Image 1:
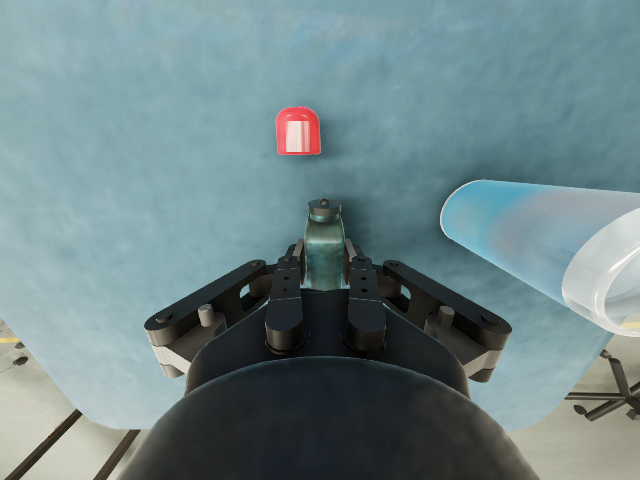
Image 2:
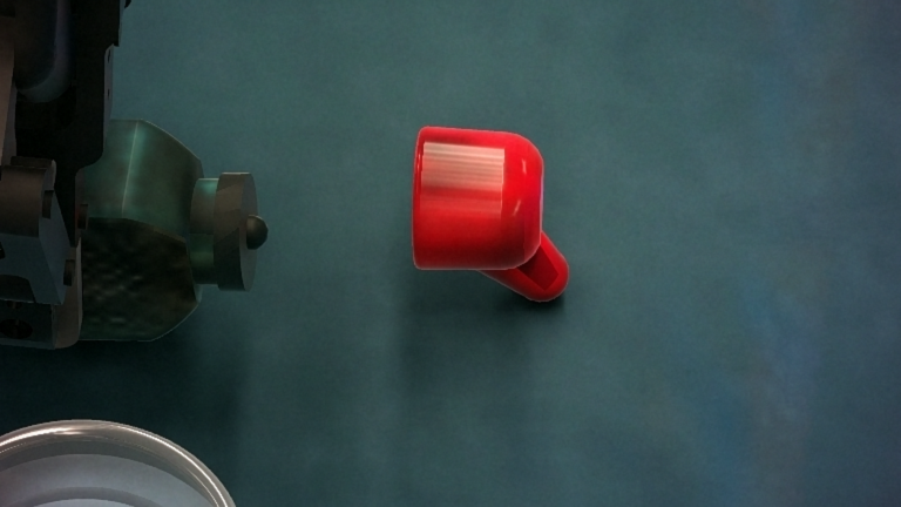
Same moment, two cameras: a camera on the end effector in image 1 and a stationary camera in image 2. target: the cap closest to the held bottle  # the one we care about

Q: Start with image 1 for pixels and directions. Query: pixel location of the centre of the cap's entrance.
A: [299, 154]
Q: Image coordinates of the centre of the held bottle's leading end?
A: [324, 198]
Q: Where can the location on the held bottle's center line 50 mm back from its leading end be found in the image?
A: [324, 258]
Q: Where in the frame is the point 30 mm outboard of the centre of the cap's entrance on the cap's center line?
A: [302, 198]
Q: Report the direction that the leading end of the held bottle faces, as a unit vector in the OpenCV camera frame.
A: [-0.01, -0.88, -0.47]
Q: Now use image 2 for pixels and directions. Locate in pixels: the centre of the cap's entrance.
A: [417, 197]
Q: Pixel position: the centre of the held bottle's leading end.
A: [268, 233]
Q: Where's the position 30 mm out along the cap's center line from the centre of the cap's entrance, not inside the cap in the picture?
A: [267, 192]
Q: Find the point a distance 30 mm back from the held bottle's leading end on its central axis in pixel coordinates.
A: [117, 230]
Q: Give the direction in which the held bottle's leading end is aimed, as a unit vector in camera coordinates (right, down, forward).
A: [0.99, 0.02, -0.10]
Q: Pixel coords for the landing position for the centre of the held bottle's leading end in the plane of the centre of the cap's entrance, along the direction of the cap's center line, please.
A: [409, 238]
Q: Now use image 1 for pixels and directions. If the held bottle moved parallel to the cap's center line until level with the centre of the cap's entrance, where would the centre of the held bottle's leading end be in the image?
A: [324, 154]
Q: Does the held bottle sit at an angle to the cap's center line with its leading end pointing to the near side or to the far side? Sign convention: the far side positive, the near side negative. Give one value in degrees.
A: -3
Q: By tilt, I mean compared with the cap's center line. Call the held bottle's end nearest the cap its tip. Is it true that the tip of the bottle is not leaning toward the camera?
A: No
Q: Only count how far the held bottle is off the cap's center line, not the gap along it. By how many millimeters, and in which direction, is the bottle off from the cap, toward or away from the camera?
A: 8.7 mm toward the camera
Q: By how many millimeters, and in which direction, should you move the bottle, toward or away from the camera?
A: 8.7 mm away from the camera
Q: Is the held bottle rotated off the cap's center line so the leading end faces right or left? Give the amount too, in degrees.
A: 0°
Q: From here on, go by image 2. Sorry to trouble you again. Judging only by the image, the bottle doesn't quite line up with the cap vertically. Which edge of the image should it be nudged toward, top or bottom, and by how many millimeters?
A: Top, 8.1 mm
